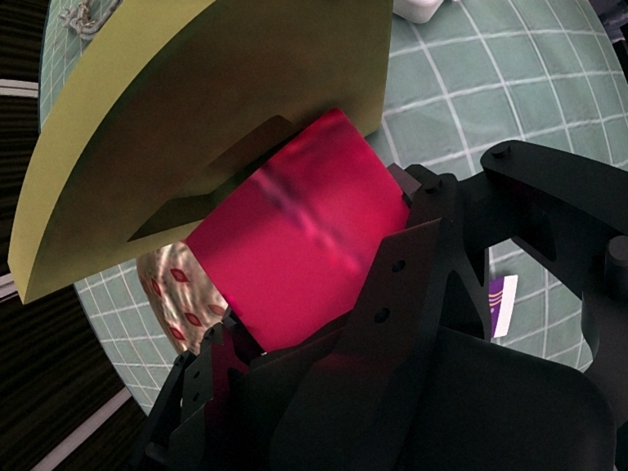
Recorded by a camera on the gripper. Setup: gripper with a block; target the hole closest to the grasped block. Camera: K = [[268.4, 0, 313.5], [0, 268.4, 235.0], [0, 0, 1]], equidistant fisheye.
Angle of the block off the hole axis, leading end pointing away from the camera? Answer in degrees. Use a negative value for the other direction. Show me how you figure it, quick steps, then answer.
If it were straight, the block would be seen about 81° from end-on
It's seen about 78° from end-on
Its tail end leans 81 - 78 = 3° toward the camera, so its leading end points away from the camera
Answer: 3
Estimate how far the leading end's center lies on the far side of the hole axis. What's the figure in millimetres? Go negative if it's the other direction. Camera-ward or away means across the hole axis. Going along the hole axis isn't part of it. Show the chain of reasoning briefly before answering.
Leading end at (283, 178), hole at (236, 183)
Gap along the axis ≈ 6.9 mm
Pushed straight in, it lands at (275, 165)
Its miss has a component of 3.5 px away from the camera
Scale that way ≈ 0.52 px/mm
Offset = 3.5 / 0.52 = 6.7 mm
Answer: 6.7
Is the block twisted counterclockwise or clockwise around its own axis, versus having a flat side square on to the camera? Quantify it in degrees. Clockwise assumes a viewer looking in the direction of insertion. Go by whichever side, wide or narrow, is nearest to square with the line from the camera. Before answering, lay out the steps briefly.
Across its leading end, its midline runs from (229, 224) to (349, 127)
Square to the camera, that would run from (220, 226) to (349, 133)
So it's rolled about 16° counterclockwise
Answer: Counterclockwise, 16 degrees
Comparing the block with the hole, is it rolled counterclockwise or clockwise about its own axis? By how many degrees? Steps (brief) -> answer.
Across its leading end, its midline runs from (229, 224) to (349, 127)
Matched to the hole, that would run from (229, 225) to (349, 127)
So it's rolled about 0°
Answer: 0 degrees
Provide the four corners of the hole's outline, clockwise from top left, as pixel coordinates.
(124, 243), (276, 113), (326, 144), (220, 214)
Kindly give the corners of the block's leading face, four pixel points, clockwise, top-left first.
(181, 240), (335, 103), (356, 139), (259, 215)
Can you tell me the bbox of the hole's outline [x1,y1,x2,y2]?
[124, 113, 326, 243]
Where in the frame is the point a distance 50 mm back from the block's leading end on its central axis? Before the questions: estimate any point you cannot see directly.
(350, 271)
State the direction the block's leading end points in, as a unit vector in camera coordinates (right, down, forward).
[-0.58, -0.81, -0.02]
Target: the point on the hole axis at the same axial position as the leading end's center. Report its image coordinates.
(244, 198)
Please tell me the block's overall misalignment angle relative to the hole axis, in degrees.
7 degrees
